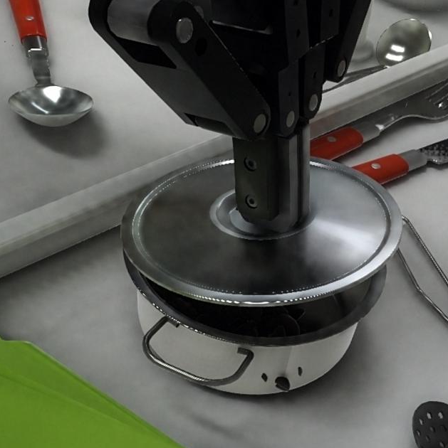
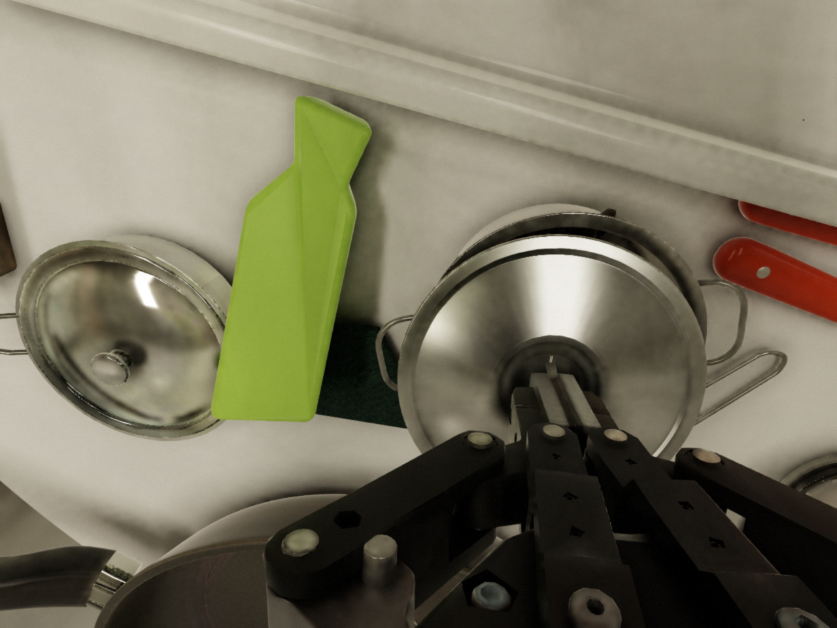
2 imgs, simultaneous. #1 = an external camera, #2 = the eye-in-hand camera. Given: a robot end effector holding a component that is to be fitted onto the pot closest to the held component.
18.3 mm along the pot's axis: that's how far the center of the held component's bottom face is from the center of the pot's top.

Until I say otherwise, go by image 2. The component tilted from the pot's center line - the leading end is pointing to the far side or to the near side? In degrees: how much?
far side, 10 degrees

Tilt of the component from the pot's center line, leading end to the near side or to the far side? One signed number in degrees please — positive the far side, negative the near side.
+10

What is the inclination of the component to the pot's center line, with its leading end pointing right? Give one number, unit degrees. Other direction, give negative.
-4

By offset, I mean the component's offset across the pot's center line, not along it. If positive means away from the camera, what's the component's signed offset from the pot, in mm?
+1.5 mm

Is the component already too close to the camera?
No

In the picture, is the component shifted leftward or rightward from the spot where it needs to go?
It's shifted leftward.

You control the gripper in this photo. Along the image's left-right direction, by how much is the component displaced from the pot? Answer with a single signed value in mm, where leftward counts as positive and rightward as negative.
+6.7 mm
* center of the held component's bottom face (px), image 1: (263, 221)
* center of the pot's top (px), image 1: (258, 247)
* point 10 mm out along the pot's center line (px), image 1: (261, 227)
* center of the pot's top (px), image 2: (558, 347)
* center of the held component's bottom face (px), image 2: (546, 384)
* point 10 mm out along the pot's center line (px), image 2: (562, 362)
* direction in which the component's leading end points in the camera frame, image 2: [0.08, -0.29, 0.95]
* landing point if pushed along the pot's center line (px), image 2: (540, 354)
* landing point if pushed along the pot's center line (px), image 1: (257, 259)

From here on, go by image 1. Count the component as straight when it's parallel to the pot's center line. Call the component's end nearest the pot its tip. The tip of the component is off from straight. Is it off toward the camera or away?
toward

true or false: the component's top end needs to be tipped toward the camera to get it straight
true
